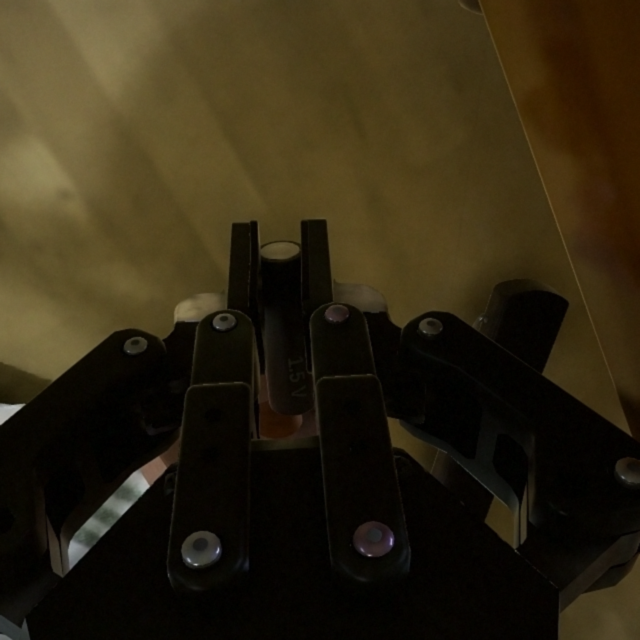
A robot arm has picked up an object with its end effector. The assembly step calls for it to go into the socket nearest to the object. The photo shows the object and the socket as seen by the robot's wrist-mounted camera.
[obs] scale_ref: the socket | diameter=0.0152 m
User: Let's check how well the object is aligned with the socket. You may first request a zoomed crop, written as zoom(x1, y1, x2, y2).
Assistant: zoom(180, 230, 400, 450)
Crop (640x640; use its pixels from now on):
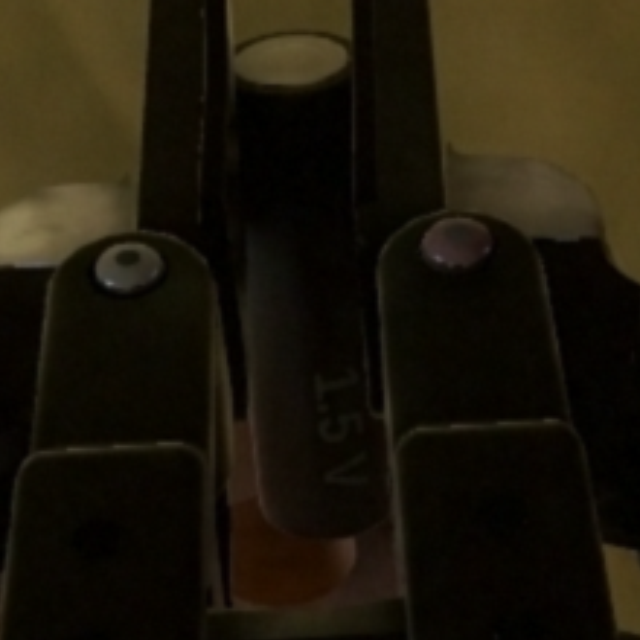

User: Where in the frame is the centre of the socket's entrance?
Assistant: (279, 548)

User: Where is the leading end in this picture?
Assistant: (331, 510)

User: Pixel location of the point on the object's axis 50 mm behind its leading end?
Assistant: (290, 64)

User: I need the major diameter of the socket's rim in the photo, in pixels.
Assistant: 154 px

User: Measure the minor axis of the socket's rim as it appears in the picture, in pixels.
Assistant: 112 px

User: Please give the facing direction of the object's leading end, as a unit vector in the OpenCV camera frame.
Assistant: [0.05, 0.86, 0.51]

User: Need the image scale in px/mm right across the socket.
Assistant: 10.1

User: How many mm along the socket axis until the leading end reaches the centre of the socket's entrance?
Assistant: 1 mm

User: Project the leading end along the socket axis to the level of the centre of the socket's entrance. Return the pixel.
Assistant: (330, 516)

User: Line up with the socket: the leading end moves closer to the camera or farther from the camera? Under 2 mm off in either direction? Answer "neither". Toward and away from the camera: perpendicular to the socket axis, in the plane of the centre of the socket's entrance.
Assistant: Closer

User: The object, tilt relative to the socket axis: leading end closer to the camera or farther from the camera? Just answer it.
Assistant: Closer

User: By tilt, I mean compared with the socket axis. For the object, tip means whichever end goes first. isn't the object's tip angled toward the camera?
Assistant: yes

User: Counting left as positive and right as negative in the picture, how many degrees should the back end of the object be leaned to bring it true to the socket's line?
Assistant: -6°
